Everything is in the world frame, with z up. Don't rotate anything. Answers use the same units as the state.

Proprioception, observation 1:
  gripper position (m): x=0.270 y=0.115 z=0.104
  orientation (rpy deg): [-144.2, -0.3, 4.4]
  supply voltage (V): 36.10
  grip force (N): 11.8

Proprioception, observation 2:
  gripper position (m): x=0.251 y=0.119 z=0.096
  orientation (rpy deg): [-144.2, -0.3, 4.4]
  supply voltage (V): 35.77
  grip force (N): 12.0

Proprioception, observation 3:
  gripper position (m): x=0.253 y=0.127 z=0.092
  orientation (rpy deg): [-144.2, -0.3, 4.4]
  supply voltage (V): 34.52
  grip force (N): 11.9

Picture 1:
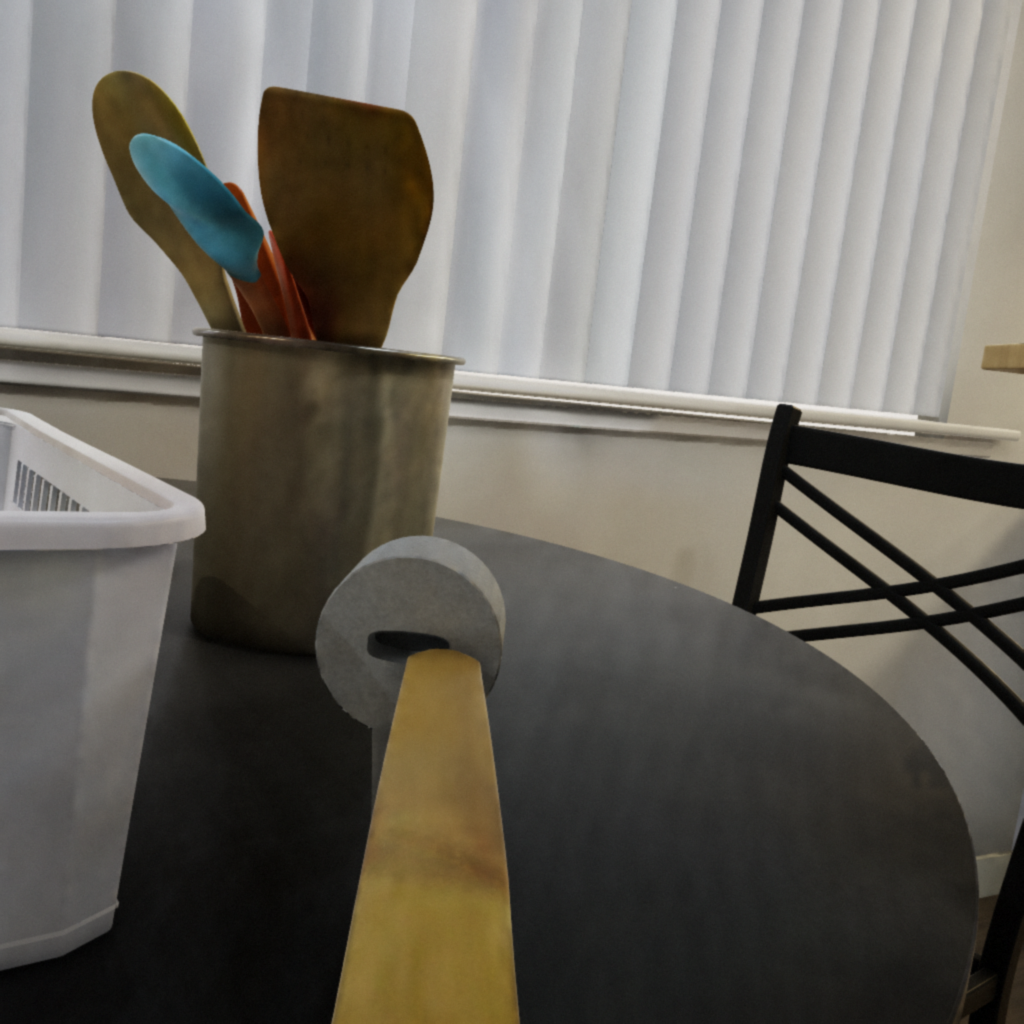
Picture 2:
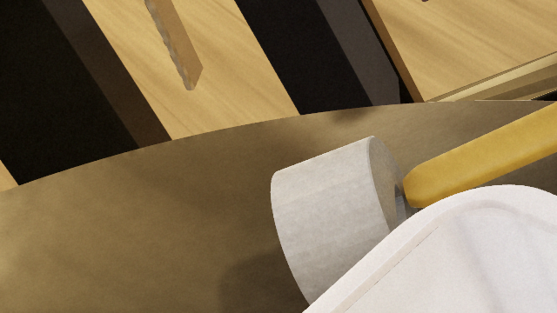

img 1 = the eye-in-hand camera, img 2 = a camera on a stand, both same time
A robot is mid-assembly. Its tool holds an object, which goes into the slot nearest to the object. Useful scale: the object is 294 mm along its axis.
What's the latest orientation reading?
[-144.2, -0.3, 4.4]
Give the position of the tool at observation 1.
x=0.270 y=0.115 z=0.104
